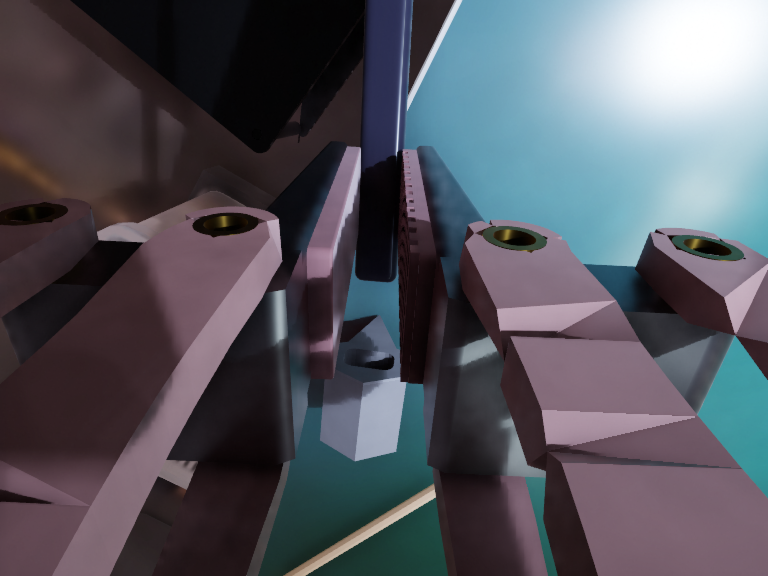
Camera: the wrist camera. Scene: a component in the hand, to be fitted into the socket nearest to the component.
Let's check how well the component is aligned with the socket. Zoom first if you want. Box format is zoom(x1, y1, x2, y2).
zoom(240, 150, 520, 430)
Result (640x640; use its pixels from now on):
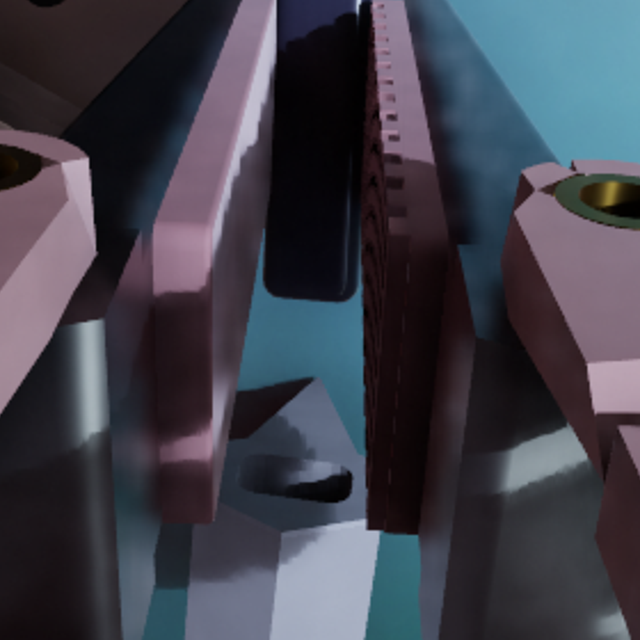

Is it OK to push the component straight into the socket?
Not yet. Tilt the component's back end 4° to the right and 10° toward the viewer, pivoting on its leading end. Roll it 7° anticlockwise, as seen from its back end. Then push it straight in.

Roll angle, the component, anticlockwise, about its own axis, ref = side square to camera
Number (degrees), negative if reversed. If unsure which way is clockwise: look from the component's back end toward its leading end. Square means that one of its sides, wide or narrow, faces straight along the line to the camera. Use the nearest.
-11

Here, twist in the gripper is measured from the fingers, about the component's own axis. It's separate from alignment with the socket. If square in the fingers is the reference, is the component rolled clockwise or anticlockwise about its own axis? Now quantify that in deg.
clockwise, 11°
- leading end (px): (311, 298)
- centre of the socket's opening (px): (295, 477)
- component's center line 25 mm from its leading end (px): (322, 53)

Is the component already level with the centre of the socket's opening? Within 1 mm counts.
no
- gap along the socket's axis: 21.6 mm
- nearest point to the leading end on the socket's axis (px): (315, 297)
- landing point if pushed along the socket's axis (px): (291, 479)
